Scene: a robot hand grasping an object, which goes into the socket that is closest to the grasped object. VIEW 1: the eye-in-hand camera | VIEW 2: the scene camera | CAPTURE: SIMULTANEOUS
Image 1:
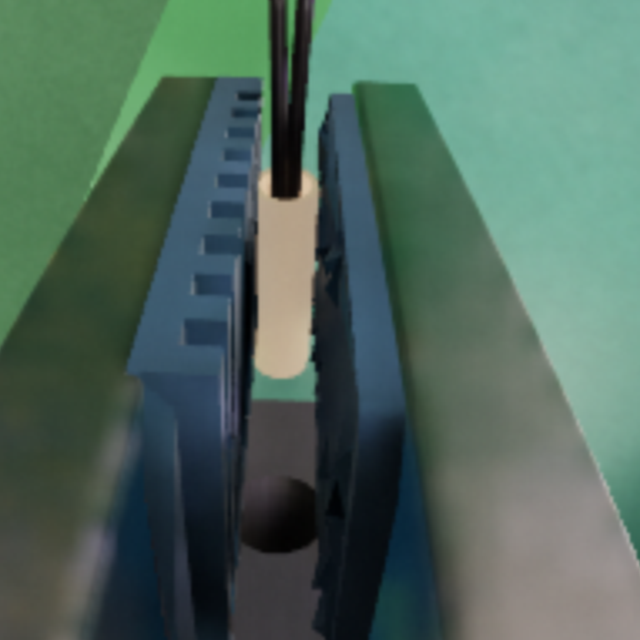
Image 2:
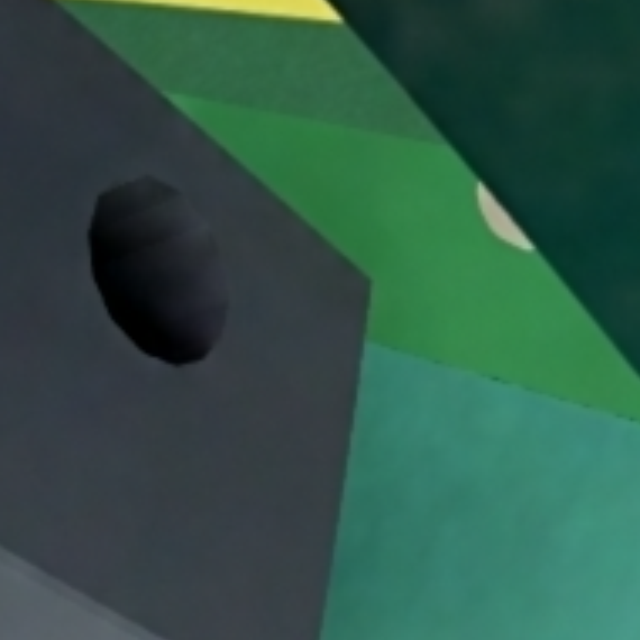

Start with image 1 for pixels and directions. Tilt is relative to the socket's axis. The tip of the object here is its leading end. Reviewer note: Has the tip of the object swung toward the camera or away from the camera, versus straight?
The tip has swung 4.5° away from the camera.
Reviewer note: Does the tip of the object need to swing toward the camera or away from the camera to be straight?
The tip needs to swing 4.5° toward the camera.
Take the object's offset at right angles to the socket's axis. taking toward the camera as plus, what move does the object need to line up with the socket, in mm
+4 mm
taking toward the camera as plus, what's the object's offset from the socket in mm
-4 mm
